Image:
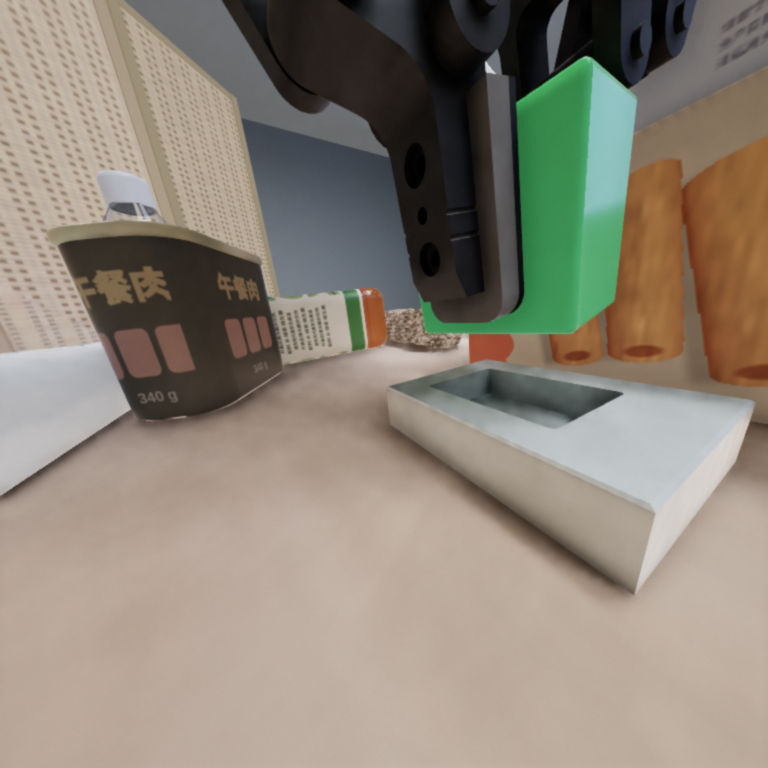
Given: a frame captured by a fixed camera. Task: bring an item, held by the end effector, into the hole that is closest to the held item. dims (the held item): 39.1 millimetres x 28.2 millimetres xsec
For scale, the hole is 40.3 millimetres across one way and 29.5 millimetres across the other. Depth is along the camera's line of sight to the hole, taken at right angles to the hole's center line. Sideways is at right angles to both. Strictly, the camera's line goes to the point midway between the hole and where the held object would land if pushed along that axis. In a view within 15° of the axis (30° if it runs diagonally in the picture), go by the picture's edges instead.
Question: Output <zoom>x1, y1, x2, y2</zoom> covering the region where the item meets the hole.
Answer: <zoom>340, 210, 700, 570</zoom>
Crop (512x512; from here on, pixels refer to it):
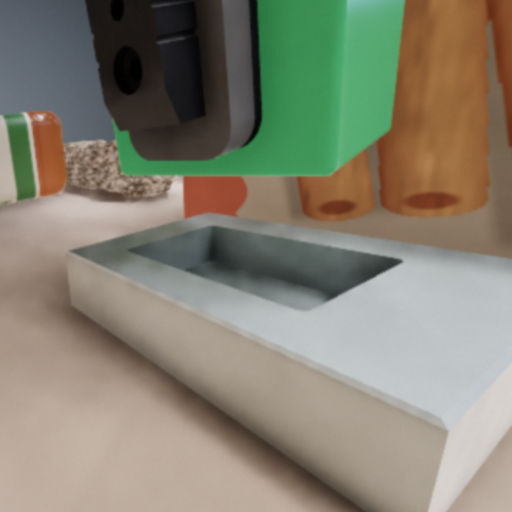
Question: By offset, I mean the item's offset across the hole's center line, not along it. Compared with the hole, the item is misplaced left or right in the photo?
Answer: Left
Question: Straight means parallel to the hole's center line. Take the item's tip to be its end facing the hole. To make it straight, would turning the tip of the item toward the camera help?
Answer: Yes
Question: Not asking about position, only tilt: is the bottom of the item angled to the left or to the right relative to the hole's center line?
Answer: right
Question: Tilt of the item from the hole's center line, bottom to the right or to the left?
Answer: right
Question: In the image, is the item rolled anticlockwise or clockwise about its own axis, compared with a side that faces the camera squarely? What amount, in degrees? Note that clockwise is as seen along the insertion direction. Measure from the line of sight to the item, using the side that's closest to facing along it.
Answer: clockwise, 27 deg
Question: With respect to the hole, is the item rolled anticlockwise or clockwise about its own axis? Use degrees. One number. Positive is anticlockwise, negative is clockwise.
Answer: 10
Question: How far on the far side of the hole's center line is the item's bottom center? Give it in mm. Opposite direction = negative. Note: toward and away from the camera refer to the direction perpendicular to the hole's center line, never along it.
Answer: 3.2
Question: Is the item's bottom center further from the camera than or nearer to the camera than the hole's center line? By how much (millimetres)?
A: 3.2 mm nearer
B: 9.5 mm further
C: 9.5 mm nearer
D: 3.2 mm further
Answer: D
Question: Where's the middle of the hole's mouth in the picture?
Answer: [244, 254]
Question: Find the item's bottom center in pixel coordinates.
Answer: [240, 157]
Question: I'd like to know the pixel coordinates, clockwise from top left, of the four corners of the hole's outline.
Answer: [124, 250], [212, 224], [406, 260], [307, 313]
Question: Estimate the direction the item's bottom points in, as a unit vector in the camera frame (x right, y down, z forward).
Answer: [0.21, 0.91, 0.36]
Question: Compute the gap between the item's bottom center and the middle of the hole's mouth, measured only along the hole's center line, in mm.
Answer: 19.0 mm
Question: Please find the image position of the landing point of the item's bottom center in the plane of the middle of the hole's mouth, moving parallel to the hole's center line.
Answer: [237, 249]
